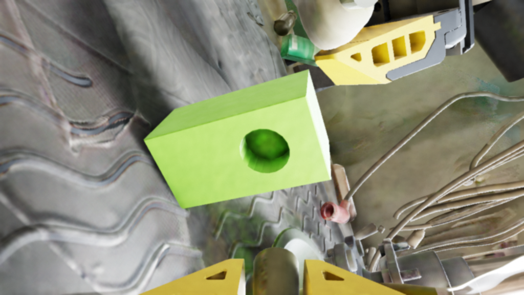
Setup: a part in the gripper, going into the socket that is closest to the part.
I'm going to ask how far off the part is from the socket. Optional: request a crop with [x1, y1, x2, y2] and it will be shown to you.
[110, 5, 400, 295]
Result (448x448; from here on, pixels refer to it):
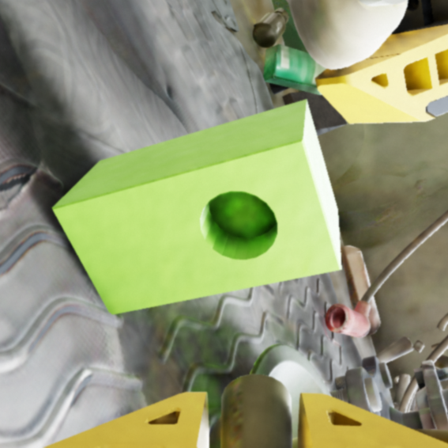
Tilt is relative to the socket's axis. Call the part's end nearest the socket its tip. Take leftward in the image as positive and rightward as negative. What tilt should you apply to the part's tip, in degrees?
-6°
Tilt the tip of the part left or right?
Right
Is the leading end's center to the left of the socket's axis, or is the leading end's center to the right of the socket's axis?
right
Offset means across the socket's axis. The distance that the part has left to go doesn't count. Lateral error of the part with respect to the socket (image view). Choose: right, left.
Right
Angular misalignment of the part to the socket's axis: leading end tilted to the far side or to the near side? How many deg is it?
3 degrees to the far side
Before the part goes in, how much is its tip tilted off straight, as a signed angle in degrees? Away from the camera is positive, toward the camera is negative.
+3°
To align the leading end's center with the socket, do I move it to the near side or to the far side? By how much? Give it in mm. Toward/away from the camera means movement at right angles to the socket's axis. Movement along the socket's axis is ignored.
18 mm to the near side
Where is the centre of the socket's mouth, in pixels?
(238, 226)
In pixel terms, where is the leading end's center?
(256, 399)
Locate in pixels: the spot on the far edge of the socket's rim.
(232, 259)
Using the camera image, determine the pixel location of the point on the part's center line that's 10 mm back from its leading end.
(256, 441)
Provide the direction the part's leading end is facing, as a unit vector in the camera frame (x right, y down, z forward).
[0.03, -0.44, 0.89]
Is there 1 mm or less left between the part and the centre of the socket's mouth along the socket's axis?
no
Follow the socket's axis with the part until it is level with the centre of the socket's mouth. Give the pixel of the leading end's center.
(270, 294)
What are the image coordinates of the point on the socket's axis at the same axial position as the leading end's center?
(211, 318)
